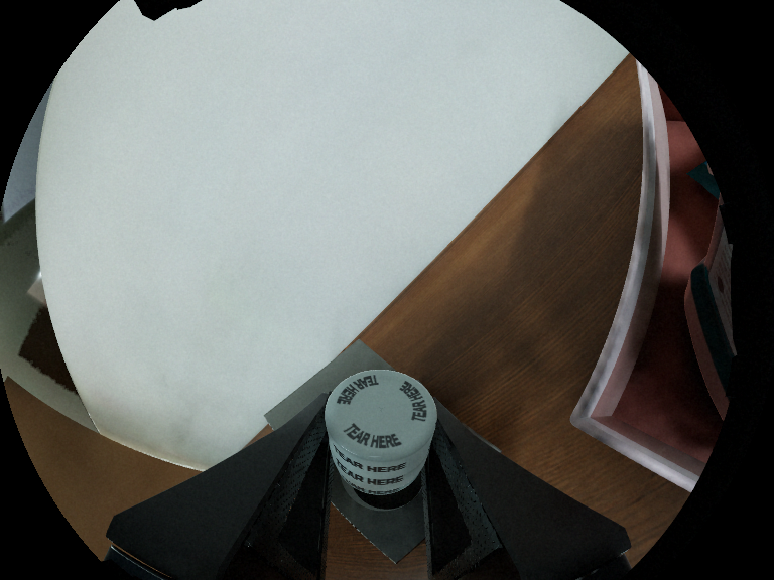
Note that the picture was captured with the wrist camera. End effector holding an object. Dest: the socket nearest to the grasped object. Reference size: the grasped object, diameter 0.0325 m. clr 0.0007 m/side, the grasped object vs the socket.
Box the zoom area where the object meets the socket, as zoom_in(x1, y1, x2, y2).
zoom_in(270, 380, 450, 560)
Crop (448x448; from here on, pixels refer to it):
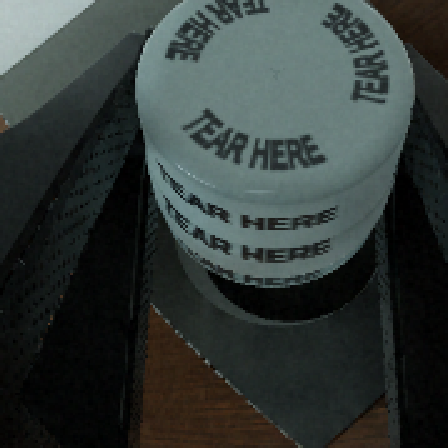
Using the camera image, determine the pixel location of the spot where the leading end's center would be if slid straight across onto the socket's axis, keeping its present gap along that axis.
(272, 218)
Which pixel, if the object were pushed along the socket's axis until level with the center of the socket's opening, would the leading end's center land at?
(278, 199)
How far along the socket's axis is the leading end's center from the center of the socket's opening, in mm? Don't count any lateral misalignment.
Unclear when looking along the axis: roughly 2 to 14 mm. A side view would help.
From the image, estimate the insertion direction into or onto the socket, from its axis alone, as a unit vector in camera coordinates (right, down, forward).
[0.08, 0.69, 0.72]
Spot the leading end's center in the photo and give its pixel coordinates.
(270, 189)
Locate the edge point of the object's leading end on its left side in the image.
(162, 181)
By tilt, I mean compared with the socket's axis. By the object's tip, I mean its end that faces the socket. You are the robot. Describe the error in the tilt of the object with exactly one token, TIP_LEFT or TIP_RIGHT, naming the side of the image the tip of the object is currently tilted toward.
TIP_LEFT
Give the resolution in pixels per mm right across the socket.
6.4
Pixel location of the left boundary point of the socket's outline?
(174, 222)
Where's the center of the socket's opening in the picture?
(279, 225)
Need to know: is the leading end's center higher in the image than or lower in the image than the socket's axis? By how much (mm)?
Higher, 4.4 mm
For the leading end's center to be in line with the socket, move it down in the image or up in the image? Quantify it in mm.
Down, 4.4 mm
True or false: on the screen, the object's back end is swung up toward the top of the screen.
True
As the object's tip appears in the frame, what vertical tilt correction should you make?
Tip tilted up
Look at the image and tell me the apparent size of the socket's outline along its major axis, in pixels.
214 px
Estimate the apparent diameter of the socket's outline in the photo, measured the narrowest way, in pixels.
197 px
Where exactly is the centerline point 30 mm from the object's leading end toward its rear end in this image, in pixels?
(275, 83)
